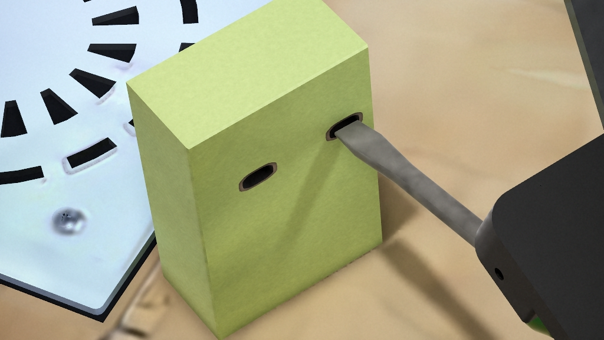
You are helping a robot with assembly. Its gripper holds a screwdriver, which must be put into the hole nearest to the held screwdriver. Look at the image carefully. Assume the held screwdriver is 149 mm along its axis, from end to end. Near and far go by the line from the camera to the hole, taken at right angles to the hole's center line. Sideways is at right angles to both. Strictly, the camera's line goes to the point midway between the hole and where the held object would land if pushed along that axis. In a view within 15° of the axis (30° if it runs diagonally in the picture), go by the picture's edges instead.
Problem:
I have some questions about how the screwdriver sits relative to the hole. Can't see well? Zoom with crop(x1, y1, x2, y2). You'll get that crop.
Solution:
crop(300, 80, 440, 220)
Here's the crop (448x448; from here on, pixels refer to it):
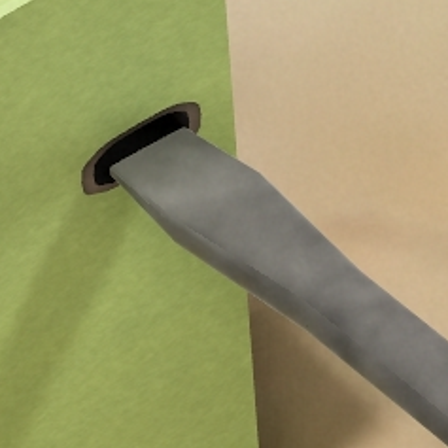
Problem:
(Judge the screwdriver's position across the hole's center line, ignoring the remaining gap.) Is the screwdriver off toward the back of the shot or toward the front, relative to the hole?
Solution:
Toward the front
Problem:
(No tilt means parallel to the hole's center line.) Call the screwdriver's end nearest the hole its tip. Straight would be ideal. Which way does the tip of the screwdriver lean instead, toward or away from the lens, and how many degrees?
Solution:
Away from the lens, 11.7°
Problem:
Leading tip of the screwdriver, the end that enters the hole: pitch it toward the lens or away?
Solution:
Toward the lens
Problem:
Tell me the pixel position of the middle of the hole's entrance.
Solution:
[141, 147]
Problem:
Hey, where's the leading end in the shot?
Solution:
[147, 151]
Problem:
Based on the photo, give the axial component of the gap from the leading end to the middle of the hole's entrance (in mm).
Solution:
2.3
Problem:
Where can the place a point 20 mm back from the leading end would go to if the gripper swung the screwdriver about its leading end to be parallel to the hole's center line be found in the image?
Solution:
[301, 306]
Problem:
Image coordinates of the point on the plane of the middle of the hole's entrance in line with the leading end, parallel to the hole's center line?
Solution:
[130, 133]
